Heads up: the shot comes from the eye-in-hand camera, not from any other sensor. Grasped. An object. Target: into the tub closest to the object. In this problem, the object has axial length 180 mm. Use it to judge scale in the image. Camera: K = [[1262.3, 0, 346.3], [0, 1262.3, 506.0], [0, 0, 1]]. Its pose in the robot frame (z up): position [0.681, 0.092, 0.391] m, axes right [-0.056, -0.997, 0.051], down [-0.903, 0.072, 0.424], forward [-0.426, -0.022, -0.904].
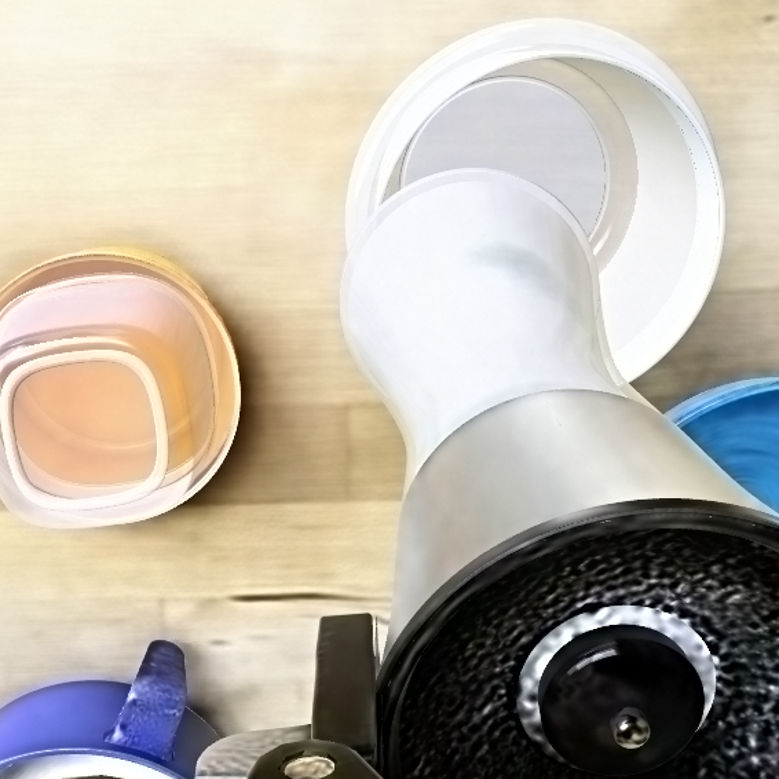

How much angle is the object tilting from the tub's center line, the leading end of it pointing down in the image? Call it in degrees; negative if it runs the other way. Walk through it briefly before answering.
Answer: Leading end at (468, 298)
50 mm back along its center line: (494, 368)
If it were straight, that would be at (501, 366)
The difference has a component of 2.3 px down in the image
At about 4.67 px/mm, that's 2.3 / 4.67 = 0.5 mm
Its rear end leans asin(0.5 / 50) = 1° that way, so its leading end points up in the image
Answer: -1

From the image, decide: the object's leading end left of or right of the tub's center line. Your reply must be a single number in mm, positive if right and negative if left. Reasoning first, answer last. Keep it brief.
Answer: Leading end at (468, 298), tub at (550, 241)
Gap along the axis ≈ 3.4 mm
Pushed straight in, it lands at (466, 295)
Its miss has a component of 81.0 px left
Scale that way ≈ 4.13 px/mm
Offset = 81.0 / 4.13 = 19.6 mm
Answer: -19.6

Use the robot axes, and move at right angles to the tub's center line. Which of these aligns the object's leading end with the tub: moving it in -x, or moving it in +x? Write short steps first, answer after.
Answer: Move right ≈ 19.6 mm, along [-0.06, -1.00, 0.00]
Move down in the image ≈ -12.9 mm, along [-1.00, 0.06, 0.00]
x: 19.6 × -0.06 + -12.9 × -1.0 = 11.7 mm
Answer: +x

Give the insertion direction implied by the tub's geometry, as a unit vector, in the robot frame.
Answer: [0.00, 0.00, -1.00]

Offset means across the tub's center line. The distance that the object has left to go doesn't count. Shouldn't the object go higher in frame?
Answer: Yes

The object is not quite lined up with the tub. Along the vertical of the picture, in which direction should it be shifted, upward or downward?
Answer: Upward

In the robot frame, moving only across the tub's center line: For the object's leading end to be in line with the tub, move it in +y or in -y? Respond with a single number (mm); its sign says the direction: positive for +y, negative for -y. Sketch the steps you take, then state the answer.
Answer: Move right ≈ 19.6 mm, along [-0.06, -1.00, 0.00]
Move down in the image ≈ -12.9 mm, along [-1.00, 0.06, 0.00]
y: 19.6 × -1.0 + -12.9 × 0.06 = -20.4 mm
Answer: -20.4

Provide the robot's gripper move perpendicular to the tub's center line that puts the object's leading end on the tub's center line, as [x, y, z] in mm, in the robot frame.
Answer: [11.8, -20.3, 0.0]

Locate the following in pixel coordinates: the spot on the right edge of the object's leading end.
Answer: (597, 298)

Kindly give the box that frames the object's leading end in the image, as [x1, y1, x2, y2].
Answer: [339, 168, 597, 418]

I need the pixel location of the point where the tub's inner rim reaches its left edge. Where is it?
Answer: (375, 243)

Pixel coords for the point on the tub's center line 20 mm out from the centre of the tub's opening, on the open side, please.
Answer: (567, 261)

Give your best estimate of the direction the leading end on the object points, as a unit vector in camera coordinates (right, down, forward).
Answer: [-0.02, -0.43, 0.90]

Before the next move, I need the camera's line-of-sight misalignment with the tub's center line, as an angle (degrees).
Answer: 18
